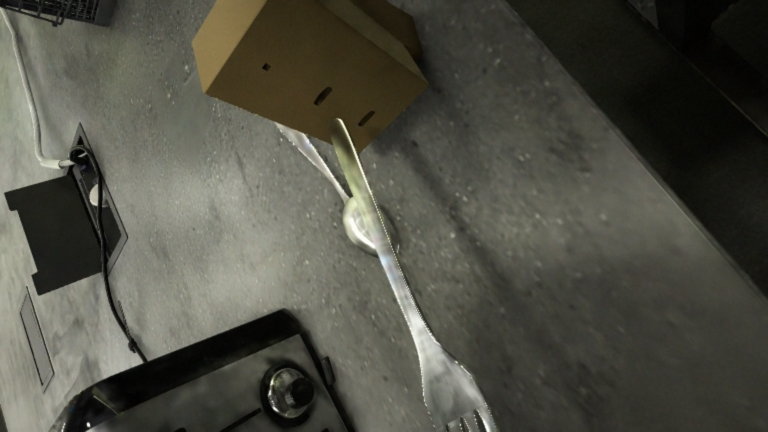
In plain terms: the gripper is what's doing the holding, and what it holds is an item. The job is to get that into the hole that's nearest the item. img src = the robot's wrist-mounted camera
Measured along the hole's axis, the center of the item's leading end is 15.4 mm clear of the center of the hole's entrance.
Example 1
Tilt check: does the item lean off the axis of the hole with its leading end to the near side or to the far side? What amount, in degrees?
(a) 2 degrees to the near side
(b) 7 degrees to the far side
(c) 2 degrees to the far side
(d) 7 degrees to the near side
b

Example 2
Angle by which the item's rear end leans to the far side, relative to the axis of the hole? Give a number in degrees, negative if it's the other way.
-7

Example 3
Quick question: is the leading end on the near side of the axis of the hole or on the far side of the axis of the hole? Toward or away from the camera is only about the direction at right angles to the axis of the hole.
Far side

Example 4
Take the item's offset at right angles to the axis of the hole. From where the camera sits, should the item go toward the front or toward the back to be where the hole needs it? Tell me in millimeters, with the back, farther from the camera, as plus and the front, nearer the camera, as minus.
-4.4 mm

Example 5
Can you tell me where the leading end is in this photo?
[333, 121]

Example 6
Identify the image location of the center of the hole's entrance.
[322, 96]

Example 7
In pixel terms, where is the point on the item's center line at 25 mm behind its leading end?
[346, 152]

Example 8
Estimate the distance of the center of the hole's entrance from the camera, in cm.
22.2 cm

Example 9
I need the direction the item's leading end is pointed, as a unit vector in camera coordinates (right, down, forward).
[-0.33, -0.74, 0.58]

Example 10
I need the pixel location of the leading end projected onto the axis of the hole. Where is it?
[331, 115]

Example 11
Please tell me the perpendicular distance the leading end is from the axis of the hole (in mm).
4.4
